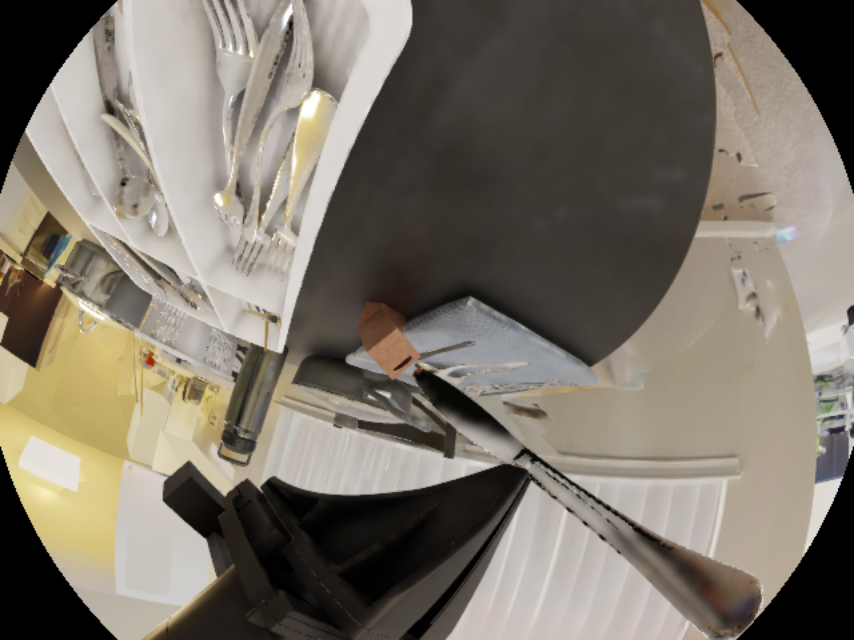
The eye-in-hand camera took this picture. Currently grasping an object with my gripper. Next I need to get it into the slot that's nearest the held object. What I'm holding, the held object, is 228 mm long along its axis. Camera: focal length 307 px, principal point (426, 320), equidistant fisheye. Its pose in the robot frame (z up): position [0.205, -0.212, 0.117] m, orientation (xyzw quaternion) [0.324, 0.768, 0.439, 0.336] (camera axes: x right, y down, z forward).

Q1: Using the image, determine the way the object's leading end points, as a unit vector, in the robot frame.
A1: [0.91, -0.02, -0.42]

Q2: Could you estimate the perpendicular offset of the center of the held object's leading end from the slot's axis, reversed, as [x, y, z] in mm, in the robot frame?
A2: [3.8, 3.8, 6.4]

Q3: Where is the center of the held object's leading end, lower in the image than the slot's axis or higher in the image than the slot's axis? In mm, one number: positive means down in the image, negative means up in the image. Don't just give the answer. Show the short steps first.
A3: Leading end at (414, 370), slot at (403, 364)
Gap along the axis ≈ 30.1 mm
Pushed straight in, it lands at (403, 354)
Its miss has a component of 9.4 px up in the image
Scale that way ≈ 1.13 px/mm
Offset = 9.4 / 1.13 = 8.3 mm
So: -8.3

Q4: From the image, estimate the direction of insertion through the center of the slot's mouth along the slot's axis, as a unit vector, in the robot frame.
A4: [0.85, 0.03, -0.52]

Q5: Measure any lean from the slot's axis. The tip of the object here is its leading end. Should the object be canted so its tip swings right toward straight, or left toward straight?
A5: Right

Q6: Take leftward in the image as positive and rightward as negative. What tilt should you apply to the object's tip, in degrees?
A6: -6°

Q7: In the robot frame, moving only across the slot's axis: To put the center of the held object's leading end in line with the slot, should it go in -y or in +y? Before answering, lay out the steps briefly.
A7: Move right ≈ -0.7 mm, along [-0.30, 0.85, -0.43]
Move down in the image ≈ 8.3 mm, along [0.43, 0.52, 0.74]
y: -0.7 × 0.85 + 8.3 × 0.52 = 3.7 mm
So: +y

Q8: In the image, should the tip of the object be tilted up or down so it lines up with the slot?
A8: up
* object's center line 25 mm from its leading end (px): (430, 383)
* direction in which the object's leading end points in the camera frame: [-0.43, -0.20, 0.88]
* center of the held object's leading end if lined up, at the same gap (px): (414, 381)
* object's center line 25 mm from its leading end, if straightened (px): (426, 387)
